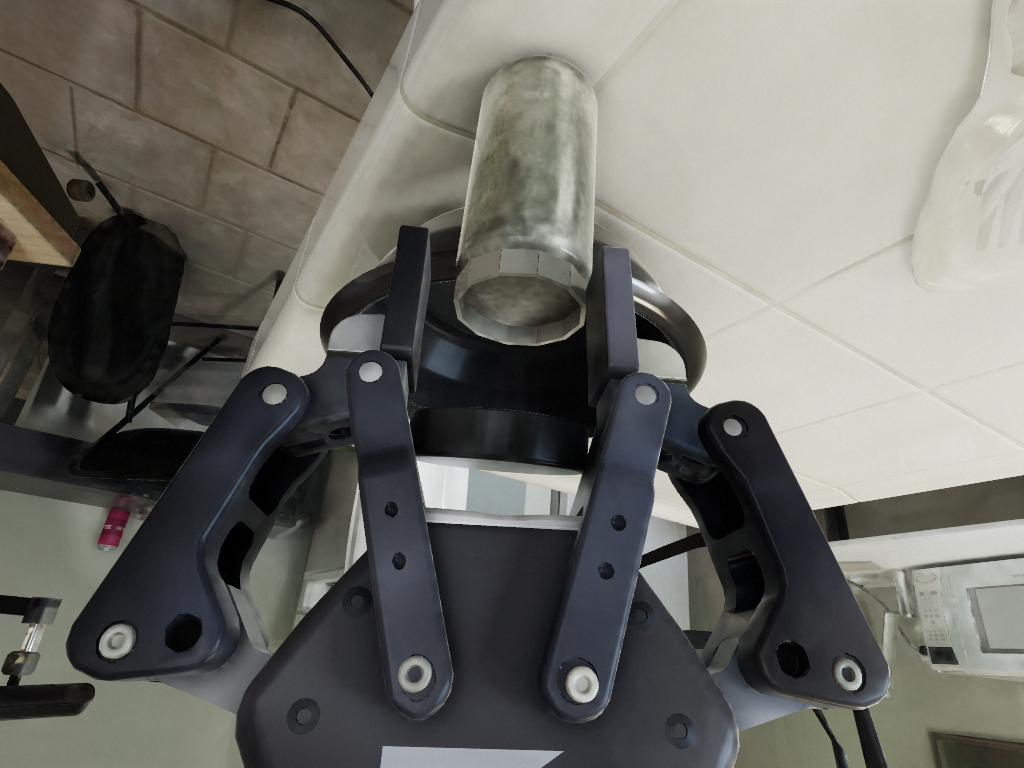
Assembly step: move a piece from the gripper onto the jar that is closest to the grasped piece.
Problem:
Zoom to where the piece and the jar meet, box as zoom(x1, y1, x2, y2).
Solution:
zoom(350, 220, 690, 560)
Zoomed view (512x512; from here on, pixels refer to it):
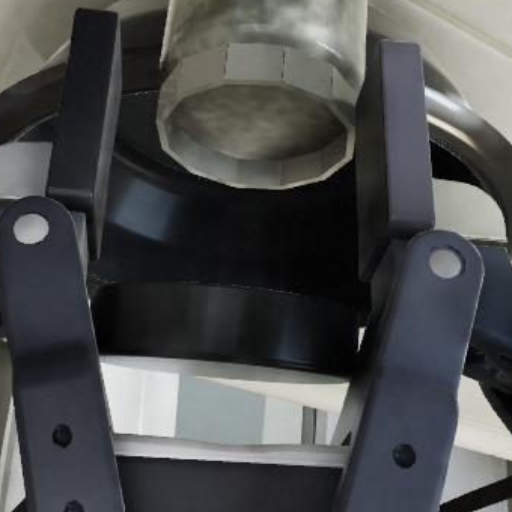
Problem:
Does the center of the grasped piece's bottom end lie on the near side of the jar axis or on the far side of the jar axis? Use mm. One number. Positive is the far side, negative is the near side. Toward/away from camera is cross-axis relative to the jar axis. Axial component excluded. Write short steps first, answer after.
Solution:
Leading end at x=226, y=305, jar at x=255, y=139
Gap along the axis ≈ 37.0 mm
Pushed straight on, it lands at x=244, y=120
Its miss has a component of 18.2 px to the near side
Scale that way ≈ 2.93 px/mm
Offset = 18.2 / 2.93 = 6.2 mm
Answer: -6.2
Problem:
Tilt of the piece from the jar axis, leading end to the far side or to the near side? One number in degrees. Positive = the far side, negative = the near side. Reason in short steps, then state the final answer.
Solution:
If it were straight, the piece would be seen about 68° from end-on
It's seen about 82° from end-on
Its back end leans 82 - 68 = 14° to the far side, so its leading end points to the near side
Answer: -14
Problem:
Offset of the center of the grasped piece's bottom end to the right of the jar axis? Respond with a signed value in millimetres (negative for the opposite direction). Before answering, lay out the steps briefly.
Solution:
Leading end at x=226, y=305, jar at x=255, y=139
Gap along the axis ≈ 37.0 mm
Pushed straight on, it lands at x=244, y=120
Its miss has a component of 13.3 px left
Scale that way ≈ 5.29 px/mm
Offset = 13.3 / 5.29 = 2.5 mm
Answer: -2.5
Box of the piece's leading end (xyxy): [93, 280, 359, 324]
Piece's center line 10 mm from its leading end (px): x=220, y=365
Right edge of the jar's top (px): x=355, y=149
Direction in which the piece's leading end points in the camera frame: [0.09, -0.98, 0.20]
